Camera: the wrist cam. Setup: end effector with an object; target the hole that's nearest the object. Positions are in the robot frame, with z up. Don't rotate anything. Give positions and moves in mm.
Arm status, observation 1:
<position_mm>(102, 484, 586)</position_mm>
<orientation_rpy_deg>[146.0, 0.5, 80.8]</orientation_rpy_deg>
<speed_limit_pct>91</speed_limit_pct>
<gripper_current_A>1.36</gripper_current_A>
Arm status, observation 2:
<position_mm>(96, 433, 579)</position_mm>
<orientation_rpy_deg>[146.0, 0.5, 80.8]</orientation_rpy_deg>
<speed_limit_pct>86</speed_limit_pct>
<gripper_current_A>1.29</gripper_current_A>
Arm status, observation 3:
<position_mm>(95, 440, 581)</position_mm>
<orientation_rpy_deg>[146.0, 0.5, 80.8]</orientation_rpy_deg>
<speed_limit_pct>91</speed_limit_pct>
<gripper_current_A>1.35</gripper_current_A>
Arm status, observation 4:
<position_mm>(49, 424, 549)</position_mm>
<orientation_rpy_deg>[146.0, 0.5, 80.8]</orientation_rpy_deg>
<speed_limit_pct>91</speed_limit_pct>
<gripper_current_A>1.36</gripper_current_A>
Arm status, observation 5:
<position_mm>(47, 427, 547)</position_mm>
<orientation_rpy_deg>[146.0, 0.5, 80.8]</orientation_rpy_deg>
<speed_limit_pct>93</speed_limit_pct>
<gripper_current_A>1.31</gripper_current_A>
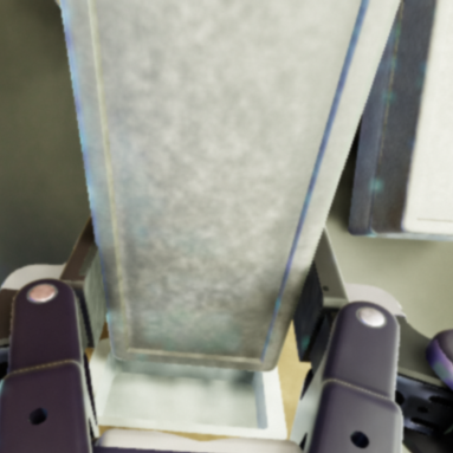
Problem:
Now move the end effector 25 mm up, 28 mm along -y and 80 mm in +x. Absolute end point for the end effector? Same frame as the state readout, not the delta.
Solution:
(127, 399, 572)
